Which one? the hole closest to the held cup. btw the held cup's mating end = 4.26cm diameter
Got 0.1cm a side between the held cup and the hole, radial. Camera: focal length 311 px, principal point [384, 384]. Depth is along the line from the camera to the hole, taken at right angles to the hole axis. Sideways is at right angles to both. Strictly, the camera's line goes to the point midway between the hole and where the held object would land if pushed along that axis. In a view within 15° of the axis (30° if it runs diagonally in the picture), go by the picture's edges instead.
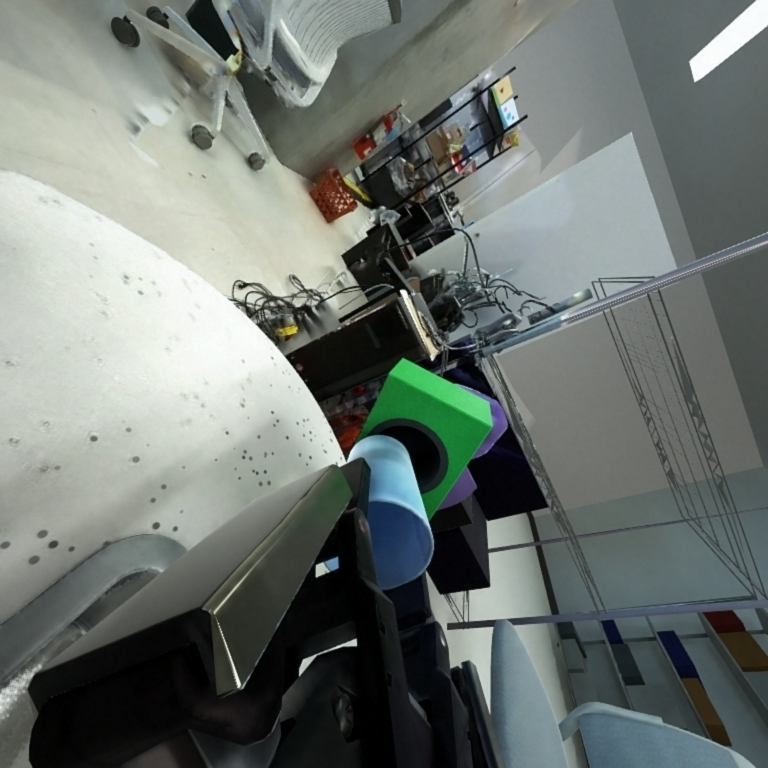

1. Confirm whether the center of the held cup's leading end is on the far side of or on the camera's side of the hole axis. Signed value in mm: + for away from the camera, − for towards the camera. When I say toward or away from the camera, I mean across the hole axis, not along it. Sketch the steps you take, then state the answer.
Leading end at [379, 461], hole at [404, 458]
Gap along the axis ≈ 5.4 mm
Pushed straight in, it lands at [381, 457]
Its miss has a component of 9.1 px away from the camera
Scale that way ≈ 1.35 px/mm
Offset = 9.1 / 1.35 = 6.7 mm
So: 6.7

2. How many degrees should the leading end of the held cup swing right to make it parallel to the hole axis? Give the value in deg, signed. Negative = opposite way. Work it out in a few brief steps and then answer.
Leading end at [379, 461]
50 mm back along its center line: [377, 520]
If it were straight, that would be at [350, 517]
The difference has a component of 25.3 px right
At about 2.14 px/mm, that's 25.3 / 2.14 = 11.8 mm
Its back end leans asin(11.8 / 50) = 14° that way, so its leading end points left
So: 14

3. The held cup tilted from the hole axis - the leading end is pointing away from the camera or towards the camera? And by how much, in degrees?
away, 6°

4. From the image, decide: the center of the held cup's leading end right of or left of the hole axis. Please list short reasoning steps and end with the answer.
Leading end at [379, 461], hole at [404, 458]
Gap along the axis ≈ 5.4 mm
Pushed straight in, it lands at [381, 457]
Its miss has a component of 20.9 px left
Scale that way ≈ 1.6 px/mm
Offset = 20.9 / 1.6 = 13.1 mm
So: left

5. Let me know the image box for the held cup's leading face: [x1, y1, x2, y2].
[348, 434, 410, 488]

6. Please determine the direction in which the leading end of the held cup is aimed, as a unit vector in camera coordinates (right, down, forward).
[0.01, -0.30, 0.95]

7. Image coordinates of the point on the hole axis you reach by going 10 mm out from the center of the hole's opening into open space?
[400, 467]

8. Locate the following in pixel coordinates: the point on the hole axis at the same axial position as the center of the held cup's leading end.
[402, 462]

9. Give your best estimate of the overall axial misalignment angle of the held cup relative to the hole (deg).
15°
